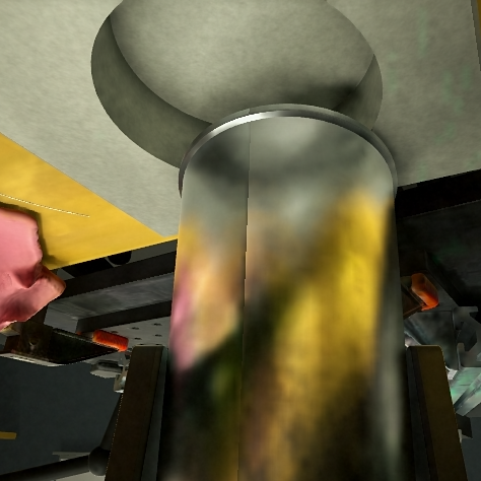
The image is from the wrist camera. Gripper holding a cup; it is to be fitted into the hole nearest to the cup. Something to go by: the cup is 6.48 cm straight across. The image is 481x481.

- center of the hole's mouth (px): (240, 105)
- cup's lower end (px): (287, 191)
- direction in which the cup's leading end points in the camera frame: [0.01, -0.82, 0.58]
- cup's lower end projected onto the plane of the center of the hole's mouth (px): (288, 174)
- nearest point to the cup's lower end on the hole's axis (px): (238, 125)
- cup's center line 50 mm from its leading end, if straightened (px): (282, 358)
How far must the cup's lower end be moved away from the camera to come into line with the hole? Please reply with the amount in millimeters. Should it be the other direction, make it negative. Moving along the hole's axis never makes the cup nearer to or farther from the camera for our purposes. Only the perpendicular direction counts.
-28.9
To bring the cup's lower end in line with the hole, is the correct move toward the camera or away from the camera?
toward
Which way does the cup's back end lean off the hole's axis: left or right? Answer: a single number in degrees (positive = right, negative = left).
0
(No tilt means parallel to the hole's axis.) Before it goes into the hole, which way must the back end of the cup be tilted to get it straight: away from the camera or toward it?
The back end must be tilted 10° away from the camera.
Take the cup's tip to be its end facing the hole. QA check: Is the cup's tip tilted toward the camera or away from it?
The tip is tilted 10° away from the camera.
